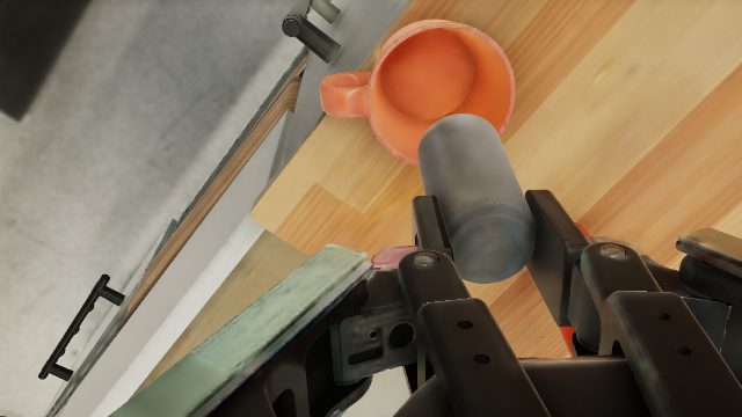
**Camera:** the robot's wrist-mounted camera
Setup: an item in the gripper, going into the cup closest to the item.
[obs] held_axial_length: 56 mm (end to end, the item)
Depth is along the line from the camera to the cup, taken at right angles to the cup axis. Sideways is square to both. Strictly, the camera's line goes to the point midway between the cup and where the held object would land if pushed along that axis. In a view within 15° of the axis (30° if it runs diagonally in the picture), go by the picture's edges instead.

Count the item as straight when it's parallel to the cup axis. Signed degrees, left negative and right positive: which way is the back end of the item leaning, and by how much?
-5°

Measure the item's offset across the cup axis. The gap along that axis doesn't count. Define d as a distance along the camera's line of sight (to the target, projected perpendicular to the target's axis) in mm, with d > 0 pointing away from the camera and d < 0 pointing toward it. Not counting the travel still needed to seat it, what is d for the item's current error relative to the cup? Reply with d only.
6.8

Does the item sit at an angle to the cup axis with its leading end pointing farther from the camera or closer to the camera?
Closer

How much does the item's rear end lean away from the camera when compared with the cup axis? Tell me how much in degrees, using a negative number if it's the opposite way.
6

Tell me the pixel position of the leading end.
(458, 150)

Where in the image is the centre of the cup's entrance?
(441, 99)

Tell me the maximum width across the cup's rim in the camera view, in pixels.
143 px

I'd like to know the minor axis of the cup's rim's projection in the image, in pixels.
133 px

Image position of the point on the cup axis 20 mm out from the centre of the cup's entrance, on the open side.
(449, 115)

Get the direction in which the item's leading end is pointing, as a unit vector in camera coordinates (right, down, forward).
[-0.03, -0.57, 0.82]

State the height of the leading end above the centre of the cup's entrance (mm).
35.0 mm

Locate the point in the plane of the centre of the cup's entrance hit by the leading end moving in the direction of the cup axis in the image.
(442, 117)

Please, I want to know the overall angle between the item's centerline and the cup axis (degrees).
8°
